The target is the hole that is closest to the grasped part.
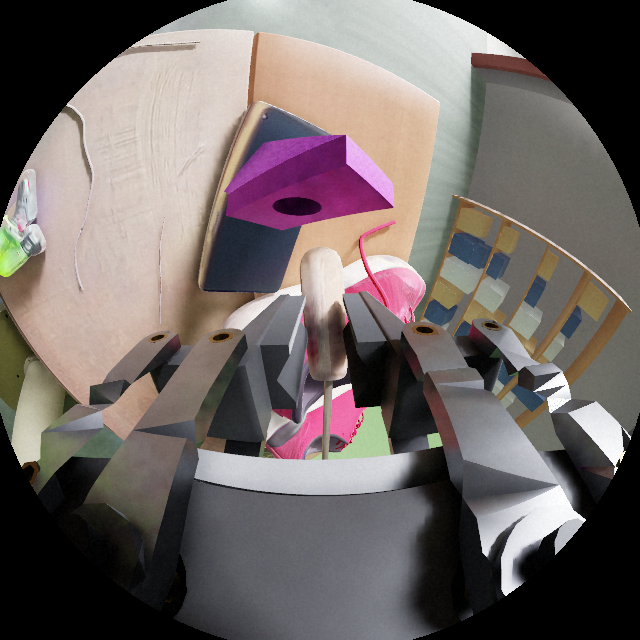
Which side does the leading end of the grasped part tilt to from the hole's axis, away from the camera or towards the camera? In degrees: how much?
away, 5°
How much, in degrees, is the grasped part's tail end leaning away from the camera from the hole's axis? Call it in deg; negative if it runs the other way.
-5
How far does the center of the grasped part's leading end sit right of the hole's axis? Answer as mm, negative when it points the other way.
13.3
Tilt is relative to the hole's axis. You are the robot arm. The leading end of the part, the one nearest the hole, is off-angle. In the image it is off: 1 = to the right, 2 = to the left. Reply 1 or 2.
2
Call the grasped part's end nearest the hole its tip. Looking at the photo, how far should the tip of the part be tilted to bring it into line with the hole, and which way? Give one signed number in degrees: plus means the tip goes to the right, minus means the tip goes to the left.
6°
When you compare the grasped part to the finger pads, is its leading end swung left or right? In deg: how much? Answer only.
left, 2°
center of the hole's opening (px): (297, 207)
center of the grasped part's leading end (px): (319, 248)
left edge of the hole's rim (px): (272, 207)
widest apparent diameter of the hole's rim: 49 px
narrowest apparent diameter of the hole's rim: 18 px
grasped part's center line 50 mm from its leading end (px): (326, 343)
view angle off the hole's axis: 68°
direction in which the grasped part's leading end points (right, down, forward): [-0.07, -1.00, -0.02]
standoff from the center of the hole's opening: 24.7 mm
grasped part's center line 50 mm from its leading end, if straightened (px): (316, 342)
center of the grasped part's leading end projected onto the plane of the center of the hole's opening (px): (321, 206)
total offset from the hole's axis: 13.7 mm
